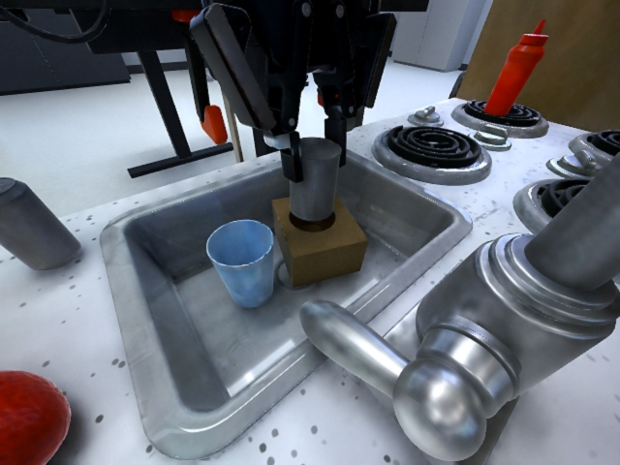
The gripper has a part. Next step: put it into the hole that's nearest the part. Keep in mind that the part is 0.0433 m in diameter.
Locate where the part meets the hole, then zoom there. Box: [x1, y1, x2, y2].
[260, 100, 420, 260]
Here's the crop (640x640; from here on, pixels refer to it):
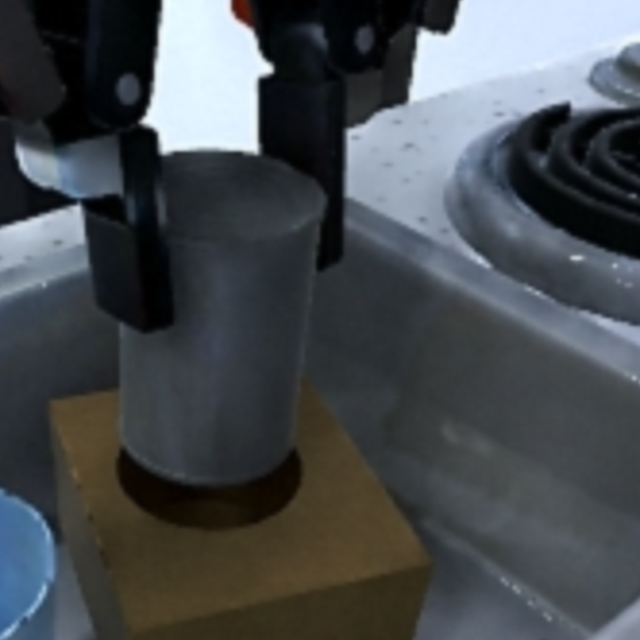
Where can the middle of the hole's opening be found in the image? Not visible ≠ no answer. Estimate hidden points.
(209,465)
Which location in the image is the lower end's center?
(206,428)
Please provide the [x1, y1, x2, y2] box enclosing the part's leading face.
[119, 377, 294, 487]
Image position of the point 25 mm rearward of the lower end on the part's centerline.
(212,341)
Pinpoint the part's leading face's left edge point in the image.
(119,424)
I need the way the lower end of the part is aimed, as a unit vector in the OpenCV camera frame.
[-0.04, 0.72, 0.69]
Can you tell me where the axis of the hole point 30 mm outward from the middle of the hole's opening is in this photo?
(214,361)
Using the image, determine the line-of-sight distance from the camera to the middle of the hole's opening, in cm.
23.4 cm
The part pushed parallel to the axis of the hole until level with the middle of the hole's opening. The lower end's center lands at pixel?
(206,447)
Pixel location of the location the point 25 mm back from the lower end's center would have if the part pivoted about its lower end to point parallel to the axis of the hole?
(210,341)
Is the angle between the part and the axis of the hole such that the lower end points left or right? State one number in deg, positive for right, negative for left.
-1
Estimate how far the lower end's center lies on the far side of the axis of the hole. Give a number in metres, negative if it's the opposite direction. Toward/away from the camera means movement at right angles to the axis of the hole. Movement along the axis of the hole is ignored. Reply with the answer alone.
0.007
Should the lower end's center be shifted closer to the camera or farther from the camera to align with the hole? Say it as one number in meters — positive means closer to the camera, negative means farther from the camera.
0.007
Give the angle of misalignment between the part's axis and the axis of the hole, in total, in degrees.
1
